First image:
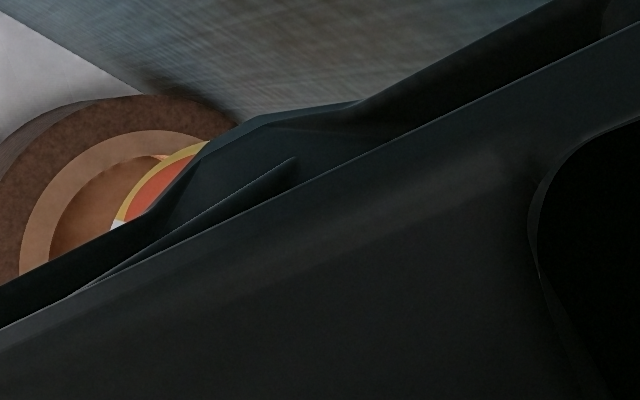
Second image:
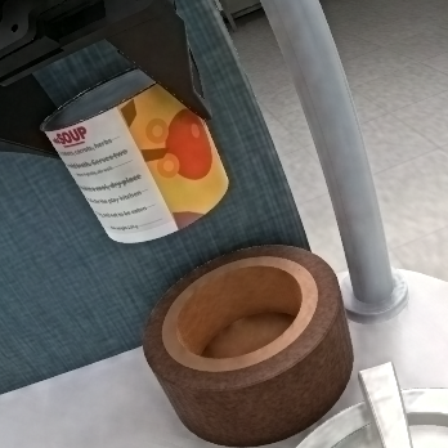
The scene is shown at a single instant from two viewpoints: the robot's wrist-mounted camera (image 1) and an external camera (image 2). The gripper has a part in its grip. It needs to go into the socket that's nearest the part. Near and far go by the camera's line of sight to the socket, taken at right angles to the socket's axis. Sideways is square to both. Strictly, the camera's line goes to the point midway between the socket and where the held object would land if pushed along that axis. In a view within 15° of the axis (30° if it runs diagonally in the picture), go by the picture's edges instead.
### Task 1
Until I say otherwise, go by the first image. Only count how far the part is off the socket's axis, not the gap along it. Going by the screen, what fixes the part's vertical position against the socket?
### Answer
Bring it lower
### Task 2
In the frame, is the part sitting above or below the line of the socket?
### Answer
Above
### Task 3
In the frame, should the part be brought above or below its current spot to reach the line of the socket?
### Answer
Below
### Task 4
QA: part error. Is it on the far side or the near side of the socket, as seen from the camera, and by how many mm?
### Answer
Near side, 10.9 mm
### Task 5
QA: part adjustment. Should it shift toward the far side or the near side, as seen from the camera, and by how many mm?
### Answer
Far side, 10.9 mm
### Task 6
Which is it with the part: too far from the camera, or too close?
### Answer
Too close to the camera, 10.9 mm.
